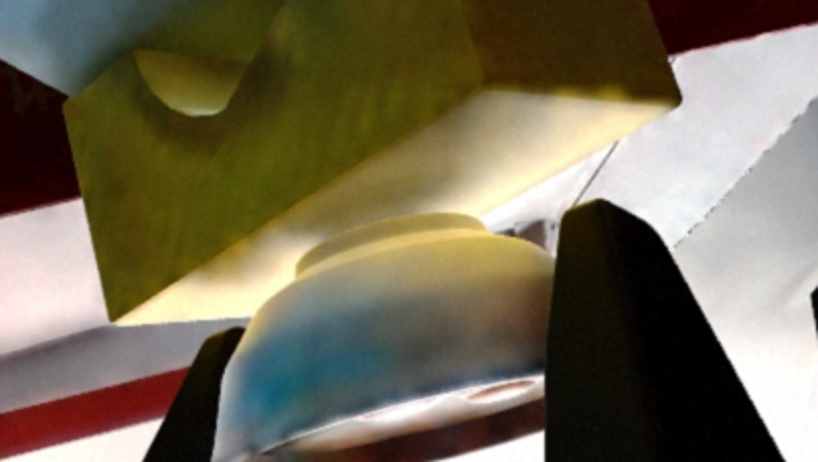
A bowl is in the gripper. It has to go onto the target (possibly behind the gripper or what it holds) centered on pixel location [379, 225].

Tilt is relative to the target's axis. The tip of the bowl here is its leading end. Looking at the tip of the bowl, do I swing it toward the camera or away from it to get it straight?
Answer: Toward

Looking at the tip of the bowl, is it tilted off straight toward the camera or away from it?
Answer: Away

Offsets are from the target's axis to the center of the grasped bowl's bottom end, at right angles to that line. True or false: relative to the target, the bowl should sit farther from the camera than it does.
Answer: True

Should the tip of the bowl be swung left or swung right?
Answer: It should be swung left.

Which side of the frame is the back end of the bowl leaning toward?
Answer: Left
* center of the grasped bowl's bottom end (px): (390, 247)
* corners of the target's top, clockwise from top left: (104, 329), (487, 83), (692, 106), (310, 315)
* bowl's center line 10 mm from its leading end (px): (412, 344)
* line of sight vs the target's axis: 74.4°
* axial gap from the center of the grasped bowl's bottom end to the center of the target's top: 3.1 mm
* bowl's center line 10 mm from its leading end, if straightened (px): (417, 344)
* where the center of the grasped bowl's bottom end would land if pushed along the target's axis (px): (381, 218)
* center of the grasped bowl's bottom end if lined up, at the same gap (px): (387, 254)
